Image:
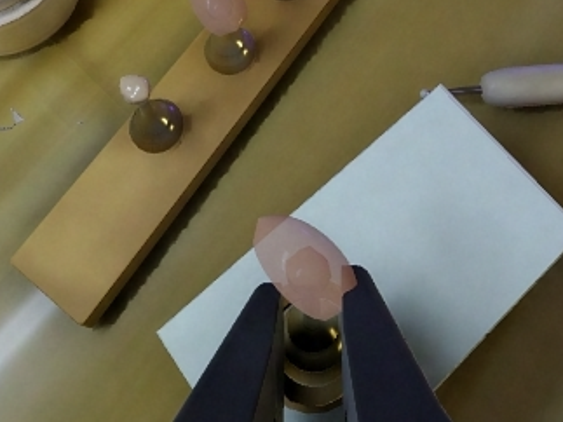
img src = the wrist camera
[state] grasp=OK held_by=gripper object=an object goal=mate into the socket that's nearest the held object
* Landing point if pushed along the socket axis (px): (314, 345)
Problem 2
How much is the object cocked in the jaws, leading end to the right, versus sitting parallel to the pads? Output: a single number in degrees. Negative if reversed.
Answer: +1
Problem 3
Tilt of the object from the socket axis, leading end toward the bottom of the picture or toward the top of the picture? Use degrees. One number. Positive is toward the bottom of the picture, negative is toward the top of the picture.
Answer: +17
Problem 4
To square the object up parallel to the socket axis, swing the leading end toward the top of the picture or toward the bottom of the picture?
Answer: Up
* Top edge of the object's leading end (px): (314, 302)
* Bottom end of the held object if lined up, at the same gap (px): (312, 341)
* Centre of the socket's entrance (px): (312, 343)
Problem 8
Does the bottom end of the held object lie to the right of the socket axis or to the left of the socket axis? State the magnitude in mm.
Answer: Right, 0.4 mm
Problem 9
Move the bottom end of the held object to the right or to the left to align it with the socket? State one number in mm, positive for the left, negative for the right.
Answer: +0.4
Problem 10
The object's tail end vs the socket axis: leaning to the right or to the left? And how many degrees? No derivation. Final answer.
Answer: Left, 2 deg
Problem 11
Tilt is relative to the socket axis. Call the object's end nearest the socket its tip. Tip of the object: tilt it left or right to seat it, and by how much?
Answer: Left by 2°
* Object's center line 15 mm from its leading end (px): (310, 298)
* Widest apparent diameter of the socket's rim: 122 px
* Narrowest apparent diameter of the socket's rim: 106 px
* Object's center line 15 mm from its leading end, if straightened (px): (314, 335)
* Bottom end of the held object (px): (314, 343)
